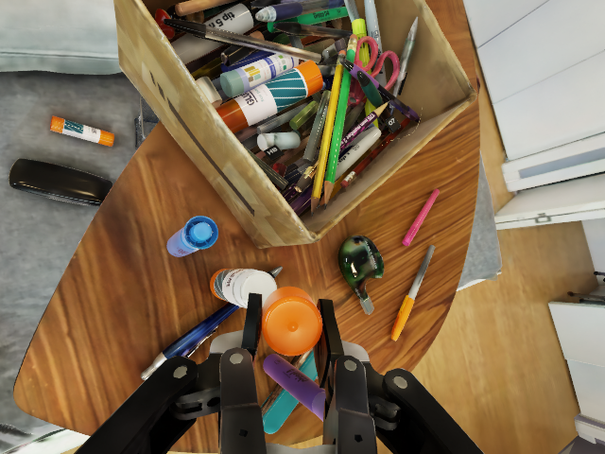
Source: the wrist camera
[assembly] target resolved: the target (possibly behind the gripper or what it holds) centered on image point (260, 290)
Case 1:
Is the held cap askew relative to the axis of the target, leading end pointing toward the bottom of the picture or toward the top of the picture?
Up
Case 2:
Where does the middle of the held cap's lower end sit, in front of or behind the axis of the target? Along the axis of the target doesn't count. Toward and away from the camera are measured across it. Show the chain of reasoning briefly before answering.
Leading end at (288, 312), target at (260, 290)
Gap along the axis ≈ 37.4 mm
Pushed straight on, it lands at (264, 304)
Its miss has a component of 7.8 px away from the viewer
Scale that way ≈ 1.5 px/mm
Offset = 7.8 / 1.5 = 5.2 mm
Final answer: Behind
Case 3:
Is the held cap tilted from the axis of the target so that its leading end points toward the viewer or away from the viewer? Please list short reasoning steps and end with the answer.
Leading end at (288, 312)
20 mm back along its center line: (293, 323)
If it were straight, that would be at (306, 317)
The difference has a component of 10.4 px toward the viewer
At about 1.91 px/mm, that's 10.4 / 1.91 = 5.4 mm
Its back end leans asin(5.4 / 20) = 16° that way, so its leading end points away from the viewer
Final answer: Away
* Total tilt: 20°
